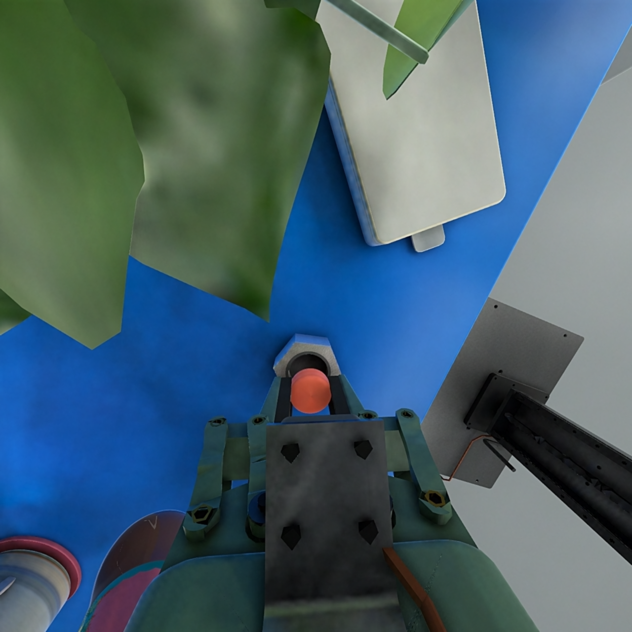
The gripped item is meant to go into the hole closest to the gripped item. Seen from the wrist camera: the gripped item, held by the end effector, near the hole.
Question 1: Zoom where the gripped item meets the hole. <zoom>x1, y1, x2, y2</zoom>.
<zoom>270, 330, 370, 430</zoom>
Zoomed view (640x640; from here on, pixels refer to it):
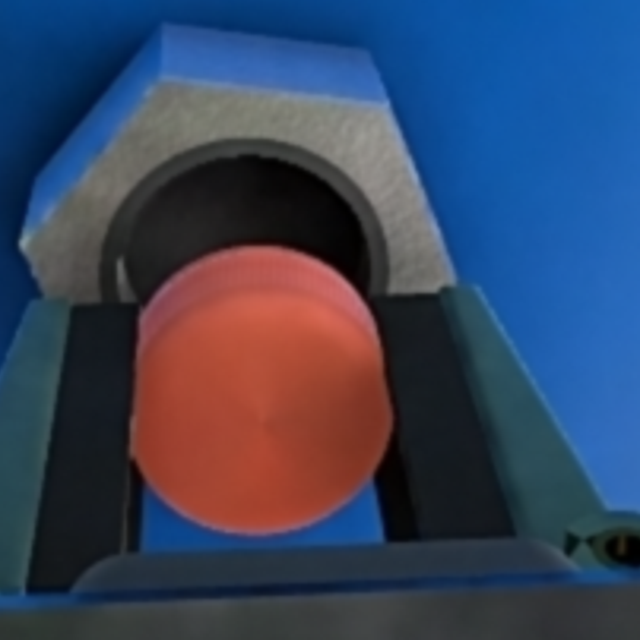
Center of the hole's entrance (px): [245, 274]
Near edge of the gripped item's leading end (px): [244, 240]
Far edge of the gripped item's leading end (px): [263, 465]
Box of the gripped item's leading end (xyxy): [131, 241, 376, 465]
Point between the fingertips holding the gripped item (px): [257, 390]
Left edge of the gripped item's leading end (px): [131, 367]
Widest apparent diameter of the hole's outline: 253 px
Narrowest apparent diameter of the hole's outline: 231 px
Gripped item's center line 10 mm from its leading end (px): [259, 399]
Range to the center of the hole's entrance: 19.5 cm
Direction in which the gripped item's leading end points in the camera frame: [-0.08, -0.20, 0.98]
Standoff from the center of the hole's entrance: 11 mm
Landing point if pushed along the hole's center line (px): [250, 309]
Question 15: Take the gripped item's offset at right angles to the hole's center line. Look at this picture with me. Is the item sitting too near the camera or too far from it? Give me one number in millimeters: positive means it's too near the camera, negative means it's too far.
-5 mm
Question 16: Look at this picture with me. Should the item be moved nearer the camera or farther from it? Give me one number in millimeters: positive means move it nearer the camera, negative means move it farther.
+5 mm
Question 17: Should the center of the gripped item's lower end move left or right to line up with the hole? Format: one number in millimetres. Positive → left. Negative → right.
0
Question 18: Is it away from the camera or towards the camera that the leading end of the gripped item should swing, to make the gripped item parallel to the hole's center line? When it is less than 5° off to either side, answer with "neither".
neither
